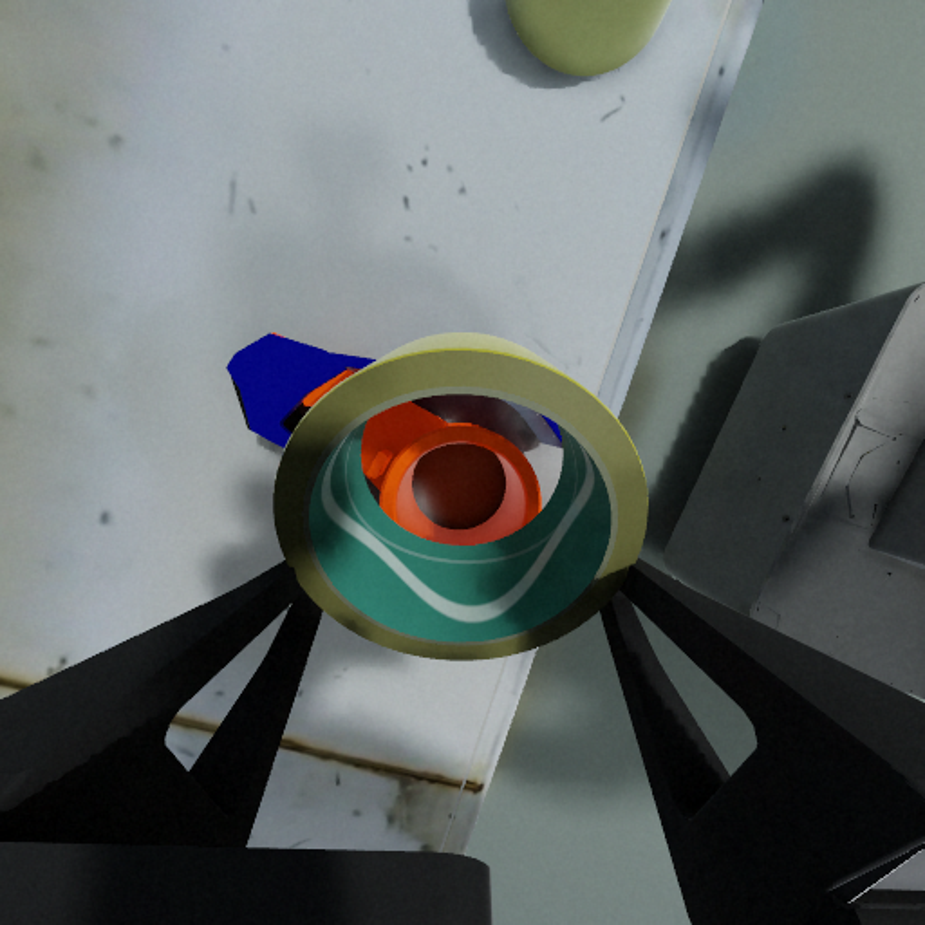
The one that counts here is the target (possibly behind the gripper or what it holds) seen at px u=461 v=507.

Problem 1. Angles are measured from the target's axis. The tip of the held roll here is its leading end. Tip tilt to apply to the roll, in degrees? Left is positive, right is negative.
+2°

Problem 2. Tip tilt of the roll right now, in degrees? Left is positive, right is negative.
-2°

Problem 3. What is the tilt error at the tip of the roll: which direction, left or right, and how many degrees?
Right, 2°

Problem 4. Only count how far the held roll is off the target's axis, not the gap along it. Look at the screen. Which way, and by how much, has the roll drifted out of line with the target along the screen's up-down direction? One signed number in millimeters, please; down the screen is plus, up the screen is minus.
-23 mm

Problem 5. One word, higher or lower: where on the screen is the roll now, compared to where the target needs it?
higher

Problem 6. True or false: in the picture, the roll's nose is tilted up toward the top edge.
True

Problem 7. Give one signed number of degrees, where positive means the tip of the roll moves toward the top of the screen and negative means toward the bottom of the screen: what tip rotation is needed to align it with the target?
-18
